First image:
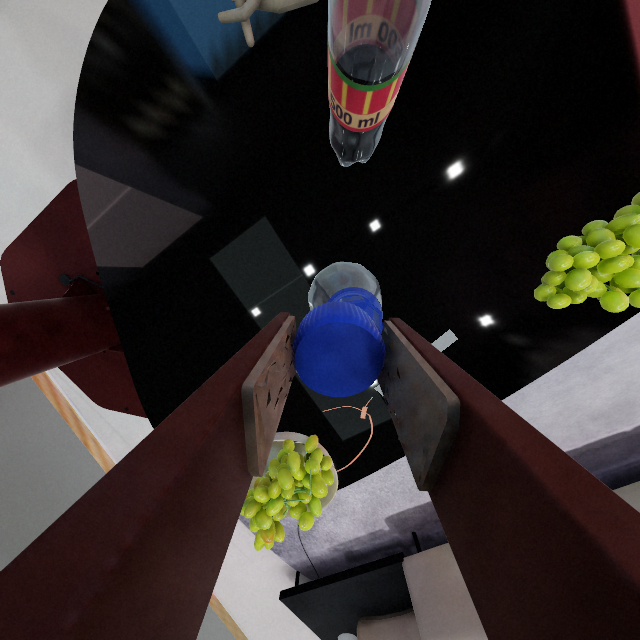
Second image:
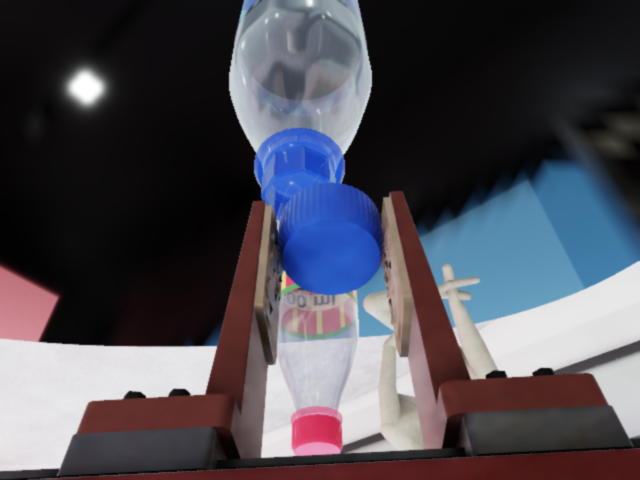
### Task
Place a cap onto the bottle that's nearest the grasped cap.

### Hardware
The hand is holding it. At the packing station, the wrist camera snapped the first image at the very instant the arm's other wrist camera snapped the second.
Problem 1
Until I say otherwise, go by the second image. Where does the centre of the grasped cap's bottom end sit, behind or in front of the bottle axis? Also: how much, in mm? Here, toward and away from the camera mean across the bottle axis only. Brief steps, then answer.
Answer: The second image: leading end at (330, 225), bottle at (299, 198)
The first image: leading end at (336, 339), bottle at (356, 325)
Let g be the gap along the axis, d the offset away from the second image's camera, and s the offset to the right in the second image
s ≈ 9.5 mm
In the second image it looks 7.9 mm out along the axis: 0.64 g + 0.77 d - 0.04 s = 7.9
In the first image it looks 1.6 mm out along the axis: 0.31 g - 0.8 d - 0.51 s = 1.6
Solving: g = 15.4 mm, d = -2.1 mm
=> 2.1 mm in front

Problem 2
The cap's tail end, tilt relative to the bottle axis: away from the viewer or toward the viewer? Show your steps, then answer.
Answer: Leading end at (330, 225)
10 mm back along its center line: (330, 246)
If it were straight, that would be at (331, 249)
The difference has a component of 2.9 px toward the viewer
At about 2.45 px/mm, that's 2.9 / 2.45 = 1.2 mm
Its tail end leans asin(1.2 / 10) = 7° that way, so its leading end points away from the viewer
=> Toward

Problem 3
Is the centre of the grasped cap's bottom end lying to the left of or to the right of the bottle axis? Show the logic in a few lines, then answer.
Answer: Leading end at (330, 225), bottle at (299, 198)
Gap along the axis ≈ 15.5 mm
Pushed straight on, it lands at (328, 193)
Its miss has a component of 29.0 px to the right
Scale that way ≈ 3.07 px/mm
Offset = 29.0 / 3.07 = 9.4 mm
=> Right
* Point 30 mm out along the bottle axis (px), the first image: (369, 352)
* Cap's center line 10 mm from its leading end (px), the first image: (337, 352)
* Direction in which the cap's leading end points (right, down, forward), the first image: [0.05, -0.36, 0.93]
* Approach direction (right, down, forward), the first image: [0.05, -0.25, 0.97]
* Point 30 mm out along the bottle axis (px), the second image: (298, 266)
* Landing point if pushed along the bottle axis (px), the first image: (335, 327)

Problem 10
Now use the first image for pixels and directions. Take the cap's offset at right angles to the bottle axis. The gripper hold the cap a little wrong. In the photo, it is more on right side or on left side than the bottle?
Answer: Left side

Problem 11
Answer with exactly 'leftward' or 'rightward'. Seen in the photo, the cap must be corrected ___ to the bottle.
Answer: rightward

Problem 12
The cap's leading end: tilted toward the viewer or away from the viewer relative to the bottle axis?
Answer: Toward

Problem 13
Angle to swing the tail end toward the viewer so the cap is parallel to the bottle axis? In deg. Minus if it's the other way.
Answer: 6
